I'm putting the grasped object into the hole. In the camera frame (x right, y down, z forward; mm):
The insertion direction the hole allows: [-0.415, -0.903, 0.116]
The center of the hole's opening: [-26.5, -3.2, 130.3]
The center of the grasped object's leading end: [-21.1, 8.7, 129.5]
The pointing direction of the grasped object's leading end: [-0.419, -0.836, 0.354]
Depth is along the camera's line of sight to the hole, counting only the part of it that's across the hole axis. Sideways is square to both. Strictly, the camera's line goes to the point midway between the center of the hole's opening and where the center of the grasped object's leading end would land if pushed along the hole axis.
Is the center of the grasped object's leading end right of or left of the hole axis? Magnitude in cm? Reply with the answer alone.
right, 0.01 cm

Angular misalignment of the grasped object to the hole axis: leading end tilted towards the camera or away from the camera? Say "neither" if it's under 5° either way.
away

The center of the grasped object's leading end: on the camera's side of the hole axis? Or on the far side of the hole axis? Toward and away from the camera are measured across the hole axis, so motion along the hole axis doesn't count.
far side

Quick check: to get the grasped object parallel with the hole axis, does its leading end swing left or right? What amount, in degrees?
left, 1°
